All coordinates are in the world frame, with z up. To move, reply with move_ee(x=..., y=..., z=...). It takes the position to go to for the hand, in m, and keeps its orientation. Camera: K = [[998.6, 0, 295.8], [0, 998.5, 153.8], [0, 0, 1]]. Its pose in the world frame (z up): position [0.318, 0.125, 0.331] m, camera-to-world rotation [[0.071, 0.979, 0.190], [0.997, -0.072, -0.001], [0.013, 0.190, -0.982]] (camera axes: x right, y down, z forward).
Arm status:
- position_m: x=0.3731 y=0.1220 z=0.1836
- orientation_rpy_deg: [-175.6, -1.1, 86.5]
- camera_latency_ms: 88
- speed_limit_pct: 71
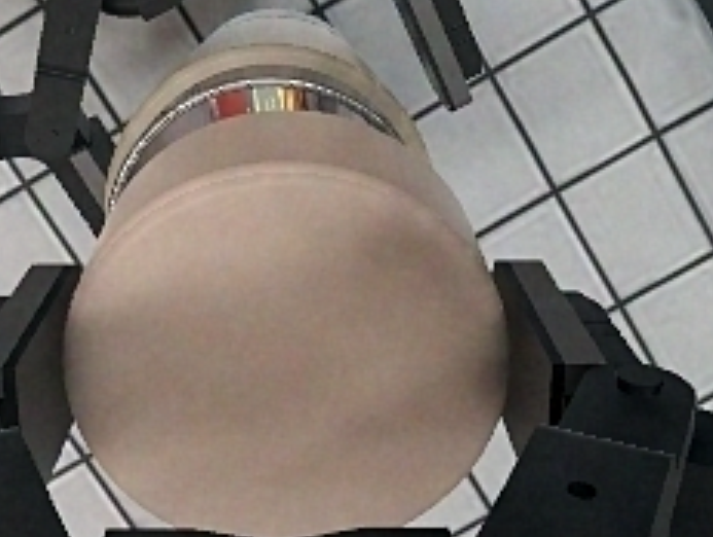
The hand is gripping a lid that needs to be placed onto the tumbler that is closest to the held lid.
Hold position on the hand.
move_ee(x=0.3731, y=0.1220, z=0.1836)
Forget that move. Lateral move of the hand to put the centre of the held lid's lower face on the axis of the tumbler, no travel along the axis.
move_ee(x=0.3661, y=0.1195, z=0.1836)
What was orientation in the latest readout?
[-175.6, -1.1, 86.5]
